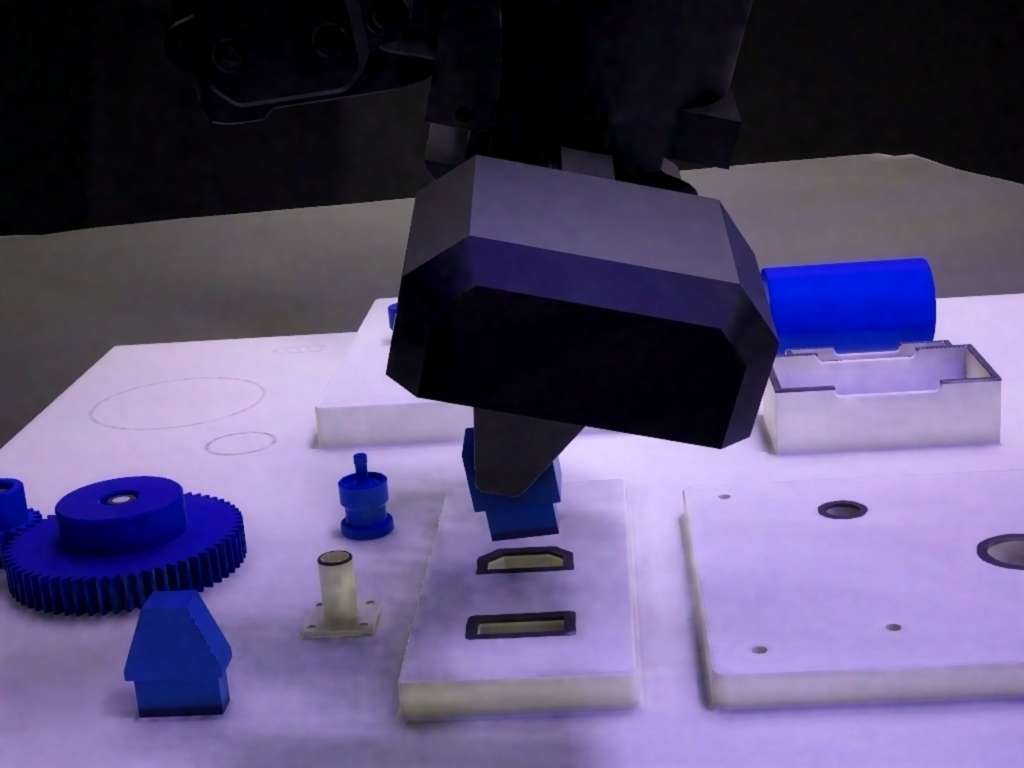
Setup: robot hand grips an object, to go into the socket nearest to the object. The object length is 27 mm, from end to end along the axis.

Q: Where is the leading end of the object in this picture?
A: (526, 527)
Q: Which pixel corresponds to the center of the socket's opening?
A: (525, 559)
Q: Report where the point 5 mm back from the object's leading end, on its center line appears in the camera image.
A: (522, 511)
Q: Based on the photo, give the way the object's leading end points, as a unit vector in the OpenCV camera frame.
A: [0.18, 0.85, 0.49]
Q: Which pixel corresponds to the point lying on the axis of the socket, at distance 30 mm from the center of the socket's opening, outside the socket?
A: (516, 443)
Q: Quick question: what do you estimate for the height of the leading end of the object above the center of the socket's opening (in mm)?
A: 8.3
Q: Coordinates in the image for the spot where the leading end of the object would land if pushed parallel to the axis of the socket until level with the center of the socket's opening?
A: (528, 559)
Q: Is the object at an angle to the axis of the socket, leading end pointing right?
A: yes
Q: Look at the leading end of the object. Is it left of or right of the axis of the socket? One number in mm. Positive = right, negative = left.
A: 0.7
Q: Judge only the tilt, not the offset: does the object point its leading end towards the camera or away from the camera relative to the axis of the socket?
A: away
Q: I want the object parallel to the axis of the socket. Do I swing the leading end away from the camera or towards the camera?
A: towards
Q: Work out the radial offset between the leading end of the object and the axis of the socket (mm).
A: 0.7
